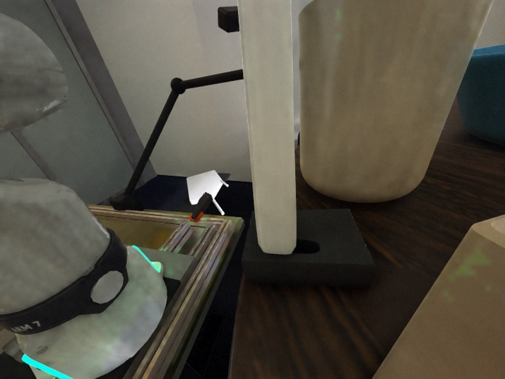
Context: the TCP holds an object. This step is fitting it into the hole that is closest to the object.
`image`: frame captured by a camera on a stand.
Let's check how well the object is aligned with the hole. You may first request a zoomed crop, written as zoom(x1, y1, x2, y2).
zoom(220, 110, 390, 280)
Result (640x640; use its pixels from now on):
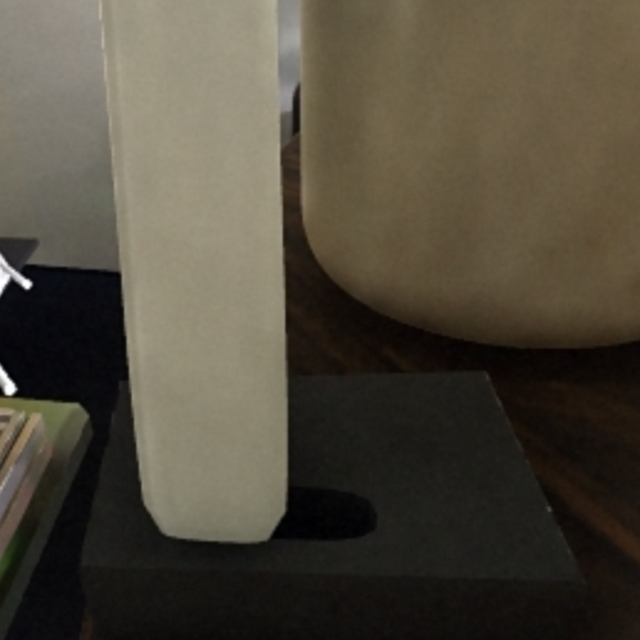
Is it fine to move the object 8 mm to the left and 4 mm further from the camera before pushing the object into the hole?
Not yet. That move goes the wrong way. Swing the object's top 2° to the left and 3° further from the camera, pivoting on its leading end. Shift the object 8 mm to the right and 4 mm further from the camera. Then slide it straight in.
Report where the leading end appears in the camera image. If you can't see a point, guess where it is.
(214, 531)
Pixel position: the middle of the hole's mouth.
(284, 511)
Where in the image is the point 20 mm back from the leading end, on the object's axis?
(207, 399)
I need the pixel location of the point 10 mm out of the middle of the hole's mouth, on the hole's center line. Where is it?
(281, 447)
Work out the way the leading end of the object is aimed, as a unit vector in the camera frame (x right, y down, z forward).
[0.11, 0.81, 0.57]
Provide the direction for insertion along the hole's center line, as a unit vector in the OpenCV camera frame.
[0.15, 0.84, 0.52]
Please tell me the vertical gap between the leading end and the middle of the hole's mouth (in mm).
1
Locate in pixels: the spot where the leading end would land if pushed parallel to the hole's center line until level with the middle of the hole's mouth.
(215, 539)
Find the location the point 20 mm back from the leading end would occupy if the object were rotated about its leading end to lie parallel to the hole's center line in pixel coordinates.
(198, 391)
